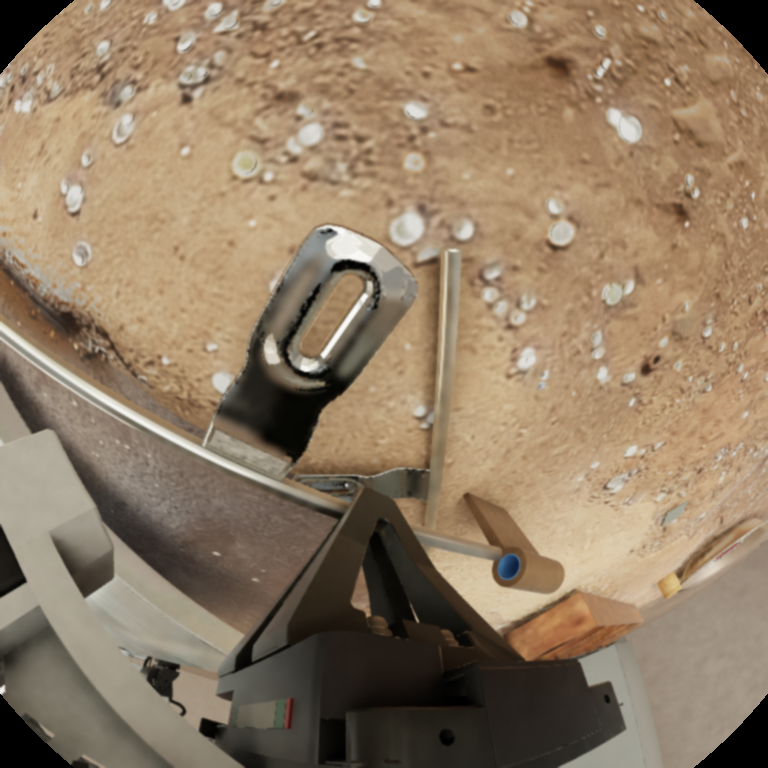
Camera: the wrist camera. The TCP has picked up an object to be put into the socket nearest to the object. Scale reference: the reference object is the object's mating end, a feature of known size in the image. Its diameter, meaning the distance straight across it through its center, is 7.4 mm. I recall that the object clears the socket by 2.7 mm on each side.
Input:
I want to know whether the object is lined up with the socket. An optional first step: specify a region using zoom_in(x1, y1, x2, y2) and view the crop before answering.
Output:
zoom_in(440, 500, 540, 600)
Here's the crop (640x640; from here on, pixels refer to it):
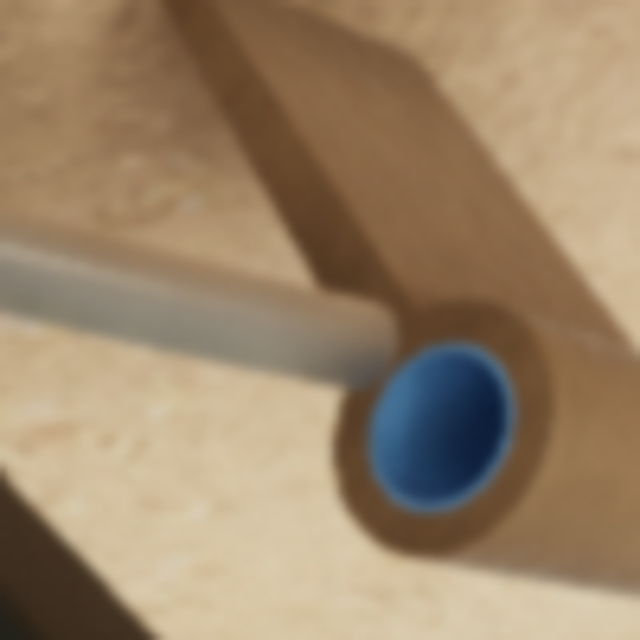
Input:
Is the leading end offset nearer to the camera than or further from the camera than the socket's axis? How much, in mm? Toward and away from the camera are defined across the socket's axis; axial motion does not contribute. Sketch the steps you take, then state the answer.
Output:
Leading end at [369, 347], socket at [440, 427]
Gap along the axis ≈ 6.3 mm
Pushed straight in, it lands at [413, 361]
Its miss has a component of 47.5 px further from the camera
Scale that way ≈ 9.61 px/mm
Offset = 47.5 / 9.61 = 4.9 mm
Answer: 4.9 mm further
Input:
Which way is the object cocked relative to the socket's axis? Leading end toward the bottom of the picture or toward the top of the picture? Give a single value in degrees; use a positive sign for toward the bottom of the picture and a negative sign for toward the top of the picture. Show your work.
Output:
Leading end at [369, 347]
30 mm back along its center line: [112, 287]
If it were straight, that would be at [123, 266]
The difference has a component of 23.2 px toward the bottom of the picture
At about 13.84 px/mm, that's 23.2 / 13.84 = 1.7 mm
Its back end leans asin(1.7 / 30) = 3° that way, so its leading end points toward the top of the picture
Answer: -3
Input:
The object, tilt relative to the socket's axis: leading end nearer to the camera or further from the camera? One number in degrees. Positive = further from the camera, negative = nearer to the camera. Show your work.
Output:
Leading end at [369, 347]
30 mm back along its center line: [112, 287]
If it were straight, that would be at [123, 266]
The difference has a component of 4.1 px further from the camera
At about 9.79 px/mm, that's 4.1 / 9.79 = 0.4 mm
Its back end leans asin(0.4 / 30) = 1° that way, so its leading end points nearer to the camera
Answer: -1
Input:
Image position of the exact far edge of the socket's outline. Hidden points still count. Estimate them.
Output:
[381, 409]
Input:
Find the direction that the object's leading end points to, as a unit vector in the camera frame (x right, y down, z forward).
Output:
[0.81, 0.45, 0.37]
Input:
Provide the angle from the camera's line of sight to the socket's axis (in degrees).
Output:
36
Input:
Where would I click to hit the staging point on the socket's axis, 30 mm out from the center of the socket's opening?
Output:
[205, 359]
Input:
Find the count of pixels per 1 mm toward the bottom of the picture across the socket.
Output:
12.3
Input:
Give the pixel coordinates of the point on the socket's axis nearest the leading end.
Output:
[395, 414]
